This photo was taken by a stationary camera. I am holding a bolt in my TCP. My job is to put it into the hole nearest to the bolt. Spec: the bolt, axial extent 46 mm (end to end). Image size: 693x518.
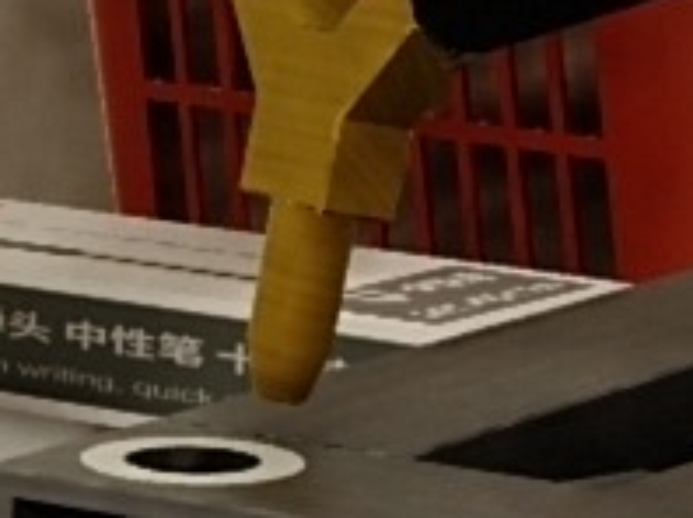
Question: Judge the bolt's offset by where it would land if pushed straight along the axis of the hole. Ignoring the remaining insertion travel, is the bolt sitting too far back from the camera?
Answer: Yes.

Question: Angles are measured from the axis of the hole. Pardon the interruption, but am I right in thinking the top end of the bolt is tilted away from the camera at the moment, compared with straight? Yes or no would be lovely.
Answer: Yes

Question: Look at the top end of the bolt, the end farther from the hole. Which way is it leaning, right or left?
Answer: Right

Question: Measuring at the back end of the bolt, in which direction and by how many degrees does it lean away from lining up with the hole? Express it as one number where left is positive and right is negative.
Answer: -9°

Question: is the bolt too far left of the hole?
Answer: no

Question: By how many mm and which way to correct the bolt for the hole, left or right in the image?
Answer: 5.7 mm left
